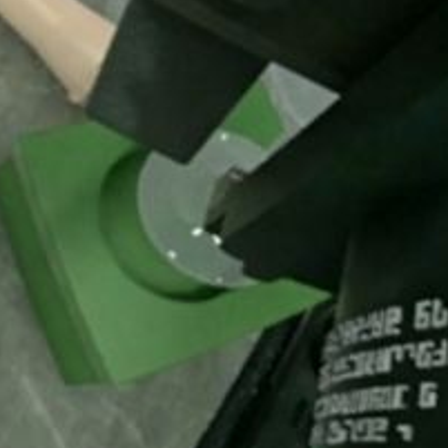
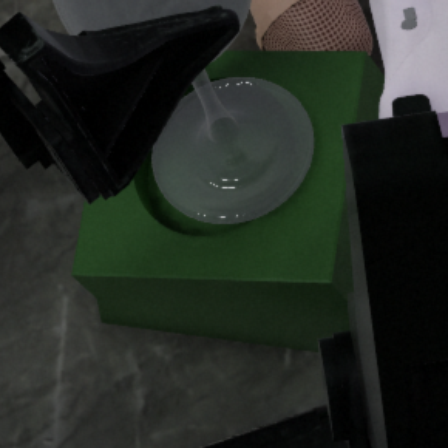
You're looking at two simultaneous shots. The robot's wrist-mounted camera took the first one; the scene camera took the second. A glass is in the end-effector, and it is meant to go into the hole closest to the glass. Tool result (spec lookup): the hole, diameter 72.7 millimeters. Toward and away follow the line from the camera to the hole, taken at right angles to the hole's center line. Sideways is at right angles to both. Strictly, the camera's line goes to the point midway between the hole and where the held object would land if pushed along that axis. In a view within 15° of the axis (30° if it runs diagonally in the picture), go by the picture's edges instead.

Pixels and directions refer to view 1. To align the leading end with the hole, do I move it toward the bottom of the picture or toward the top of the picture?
down
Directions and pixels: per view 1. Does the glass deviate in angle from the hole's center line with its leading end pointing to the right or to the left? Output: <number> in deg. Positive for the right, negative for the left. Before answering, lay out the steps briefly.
Leading end at [219, 207]
50 mm back along its center line: [270, 160]
If it were straight, that would be at [266, 178]
The difference has a component of 3.1 px to the right
At about 2.74 px/mm, that's 3.1 / 2.74 = 1.1 mm
Its tail end leans asin(1.1 / 50) = 1° that way, so its leading end points to the left
Answer: -1
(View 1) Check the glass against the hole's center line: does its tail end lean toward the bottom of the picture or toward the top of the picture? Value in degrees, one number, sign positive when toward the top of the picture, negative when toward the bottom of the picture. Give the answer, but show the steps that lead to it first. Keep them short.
Leading end at [219, 207]
50 mm back along its center line: [270, 160]
If it were straight, that would be at [266, 178]
The difference has a component of 19.4 px toward the top of the picture
At about 2.65 px/mm, that's 19.4 / 2.65 = 7.3 mm
Its tail end leans asin(7.3 / 50) = 8° that way, so its leading end points toward the bottom of the picture
Answer: 8
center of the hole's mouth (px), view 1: [185, 216]
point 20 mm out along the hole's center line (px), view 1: [199, 207]
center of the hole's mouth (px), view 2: [213, 156]
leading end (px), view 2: [234, 152]
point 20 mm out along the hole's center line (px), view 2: [197, 138]
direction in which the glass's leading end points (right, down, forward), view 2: [0.17, 0.45, 0.88]
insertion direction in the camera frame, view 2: [0.27, 0.34, 0.90]
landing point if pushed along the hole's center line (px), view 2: [240, 160]
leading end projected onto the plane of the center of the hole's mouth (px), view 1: [213, 211]
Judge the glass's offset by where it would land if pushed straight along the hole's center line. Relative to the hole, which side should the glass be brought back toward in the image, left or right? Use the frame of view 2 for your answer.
Left
